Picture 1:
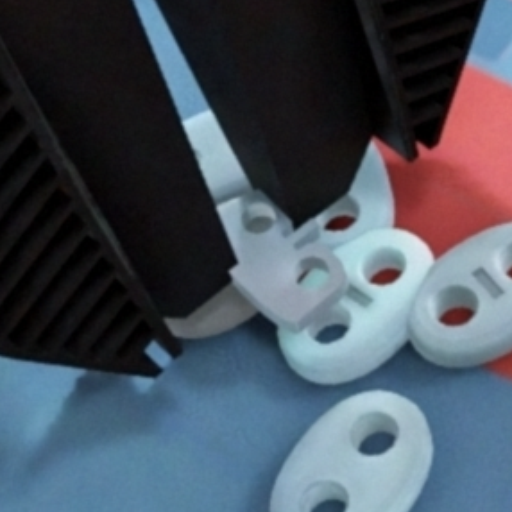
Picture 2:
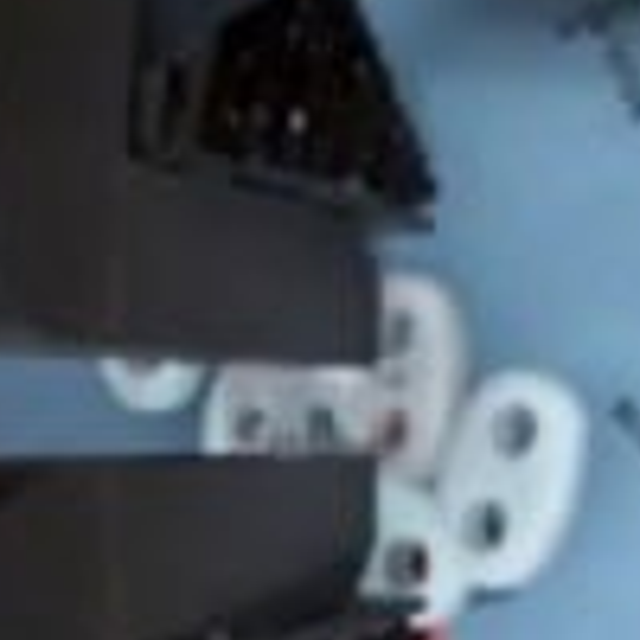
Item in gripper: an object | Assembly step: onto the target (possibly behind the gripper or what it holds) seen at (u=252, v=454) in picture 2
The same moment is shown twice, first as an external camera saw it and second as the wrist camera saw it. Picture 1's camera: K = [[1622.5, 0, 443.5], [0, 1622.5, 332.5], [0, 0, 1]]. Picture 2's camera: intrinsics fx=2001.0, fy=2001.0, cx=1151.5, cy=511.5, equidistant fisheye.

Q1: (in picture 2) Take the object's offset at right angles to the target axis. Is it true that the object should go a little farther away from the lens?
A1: Yes
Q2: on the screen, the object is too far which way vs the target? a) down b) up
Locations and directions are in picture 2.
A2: b
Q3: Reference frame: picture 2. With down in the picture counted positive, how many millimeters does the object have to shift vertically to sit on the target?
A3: 4.4 mm
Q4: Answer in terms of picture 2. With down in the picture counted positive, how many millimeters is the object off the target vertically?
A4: -4.4 mm
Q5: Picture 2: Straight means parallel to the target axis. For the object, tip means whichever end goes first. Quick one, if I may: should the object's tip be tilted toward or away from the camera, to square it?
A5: Away
